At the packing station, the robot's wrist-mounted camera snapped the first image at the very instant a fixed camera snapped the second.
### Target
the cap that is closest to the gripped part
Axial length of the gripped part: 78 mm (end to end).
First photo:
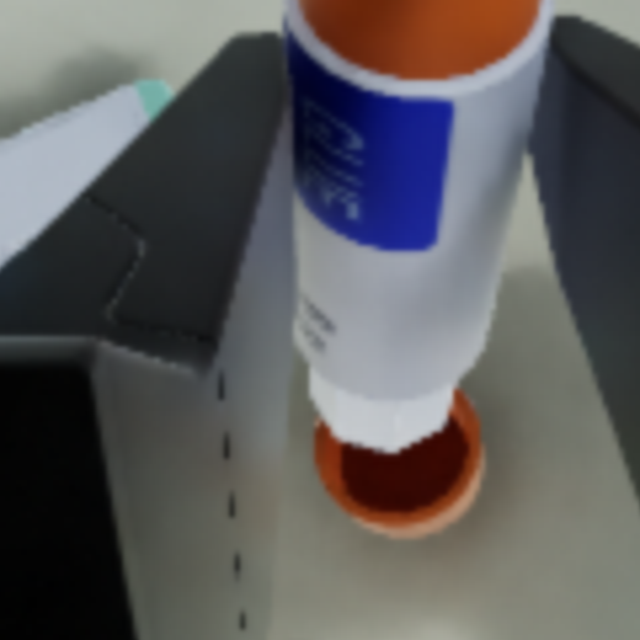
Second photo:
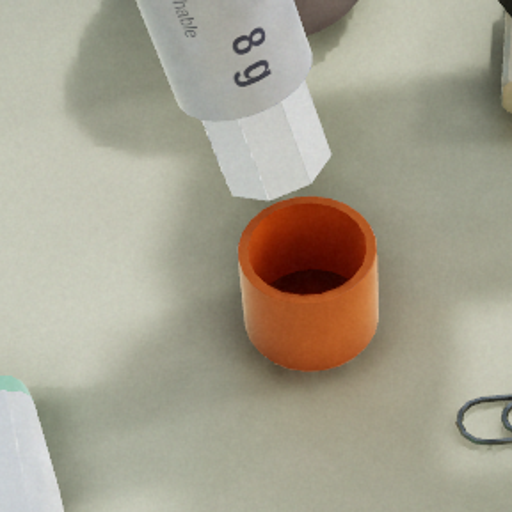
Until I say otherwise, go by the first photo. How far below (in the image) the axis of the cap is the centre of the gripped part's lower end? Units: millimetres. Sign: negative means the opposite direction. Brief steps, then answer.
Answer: Bottom at (383, 386), cap at (397, 444)
Gap along the axis ≈ 19.4 mm
Pushed straight in, it lands at (396, 415)
Its miss has a component of 29.0 px toward the top of the picture
Scale that way ≈ 7.6 px/mm
Offset = 29.0 / 7.6 = 3.8 mm
Answer: -3.8

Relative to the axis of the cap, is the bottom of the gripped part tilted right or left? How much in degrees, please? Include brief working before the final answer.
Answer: Bottom at (383, 386)
50 mm back along its center line: (408, 113)
If it were straight, that would be at (329, 263)
The difference has a component of 81.8 px right
At about 12.37 px/mm, that's 81.8 / 12.37 = 6.6 mm
Its rear end leans asin(6.6 / 50) = 8° that way, so its bottom points left
Answer: left, 8°

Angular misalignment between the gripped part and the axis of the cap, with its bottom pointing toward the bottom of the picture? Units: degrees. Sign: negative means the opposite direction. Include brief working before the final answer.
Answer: Bottom at (383, 386)
50 mm back along its center line: (408, 113)
If it were straight, that would be at (329, 263)
The difference has a component of 154.5 px toward the top of the picture
At about 11.6 px/mm, that's 154.5 / 11.6 = 13.3 mm
Its rear end leans asin(13.3 / 50) = 15° that way, so its bottom points toward the bottom of the picture
Answer: 15
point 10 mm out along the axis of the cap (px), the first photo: (390, 431)
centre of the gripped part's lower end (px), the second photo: (276, 163)
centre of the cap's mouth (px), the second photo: (307, 248)
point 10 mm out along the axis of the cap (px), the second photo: (304, 207)
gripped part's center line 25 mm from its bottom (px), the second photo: (226, 29)
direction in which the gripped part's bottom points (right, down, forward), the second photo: [0.33, 0.70, 0.63]
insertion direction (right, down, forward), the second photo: [0.11, 0.59, 0.80]
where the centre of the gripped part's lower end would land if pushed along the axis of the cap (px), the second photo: (282, 245)
